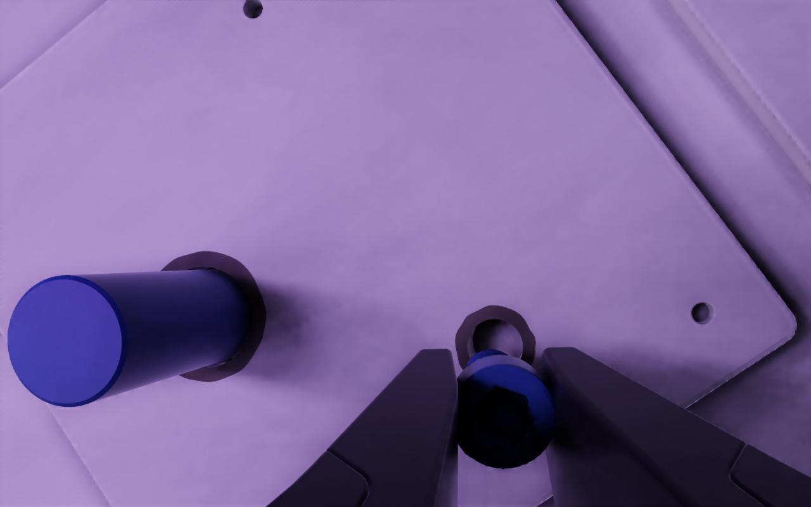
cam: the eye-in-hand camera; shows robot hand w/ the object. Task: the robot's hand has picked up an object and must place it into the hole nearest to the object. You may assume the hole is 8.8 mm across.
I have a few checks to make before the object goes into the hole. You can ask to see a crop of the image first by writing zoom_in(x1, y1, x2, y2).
zoom_in(390, 307, 590, 507)
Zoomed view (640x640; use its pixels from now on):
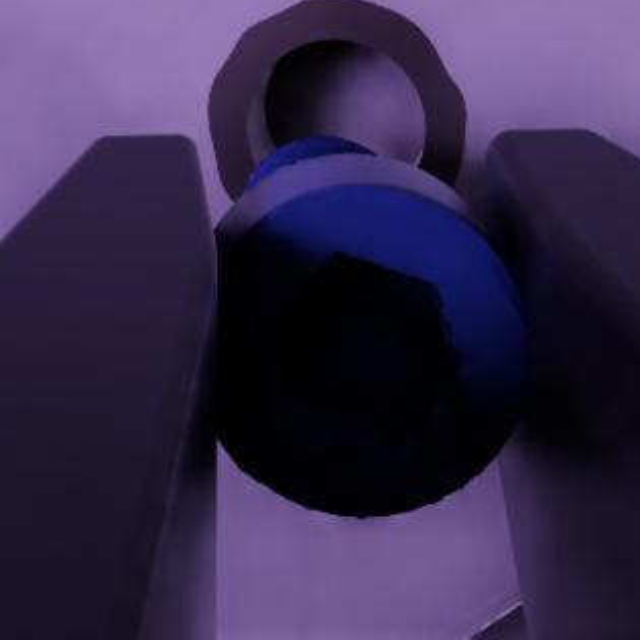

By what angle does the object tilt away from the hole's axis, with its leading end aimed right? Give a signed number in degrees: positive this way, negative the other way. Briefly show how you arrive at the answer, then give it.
Leading end at (322, 218)
20 mm back along its center line: (348, 296)
If it were straight, that would be at (286, 288)
The difference has a component of 61.4 px right
At about 24.91 px/mm, that's 61.4 / 24.91 = 2.5 mm
Its back end leans asin(2.5 / 20) = 7° that way, so its leading end points left
Answer: -7

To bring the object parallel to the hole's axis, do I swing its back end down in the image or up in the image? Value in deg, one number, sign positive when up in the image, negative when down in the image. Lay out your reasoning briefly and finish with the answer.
Leading end at (322, 218)
20 mm back along its center line: (348, 296)
If it were straight, that would be at (286, 288)
The difference has a component of 7.0 px down in the image
At about 24.78 px/mm, that's 7.0 / 24.78 = 0.3 mm
Its back end leans asin(0.3 / 20) = 1° that way, so its leading end points up in the image
Answer: 1

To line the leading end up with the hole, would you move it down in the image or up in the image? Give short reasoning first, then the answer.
Leading end at (322, 218), hole at (335, 127)
Gap along the axis ≈ 4.3 mm
Pushed straight in, it lands at (328, 206)
Its miss has a component of 78.5 px down in the image
Scale that way ≈ 20.21 px/mm
Offset = 78.5 / 20.21 = 3.9 mm
Answer: Up
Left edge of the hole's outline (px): (245, 126)
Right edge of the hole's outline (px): (426, 129)
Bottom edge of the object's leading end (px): (321, 304)
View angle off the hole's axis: 7°
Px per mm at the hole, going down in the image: 20.2
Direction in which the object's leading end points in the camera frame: [0.05, -0.01, 1.00]
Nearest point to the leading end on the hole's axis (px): (329, 137)
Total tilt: 7°
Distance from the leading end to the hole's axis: 3.9 mm
